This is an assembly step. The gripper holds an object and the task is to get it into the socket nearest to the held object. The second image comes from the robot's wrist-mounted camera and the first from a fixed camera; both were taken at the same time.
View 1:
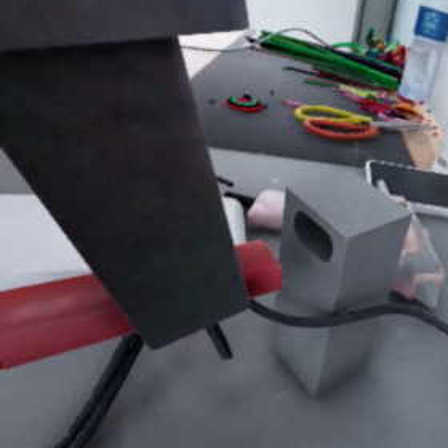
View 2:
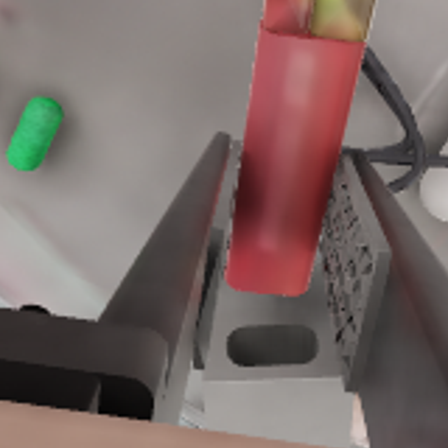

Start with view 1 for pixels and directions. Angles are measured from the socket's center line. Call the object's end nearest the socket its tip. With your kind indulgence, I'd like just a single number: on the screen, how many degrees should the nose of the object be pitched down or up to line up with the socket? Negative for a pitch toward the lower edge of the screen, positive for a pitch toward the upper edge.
+7°
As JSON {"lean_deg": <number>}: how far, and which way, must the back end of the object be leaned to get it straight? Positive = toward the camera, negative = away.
{"lean_deg": 6}
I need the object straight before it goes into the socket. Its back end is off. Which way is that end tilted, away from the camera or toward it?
Away from the camera.
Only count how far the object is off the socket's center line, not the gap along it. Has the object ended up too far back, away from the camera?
Yes
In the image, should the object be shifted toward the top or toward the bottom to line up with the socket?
Toward the top
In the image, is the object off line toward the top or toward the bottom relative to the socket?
Toward the bottom
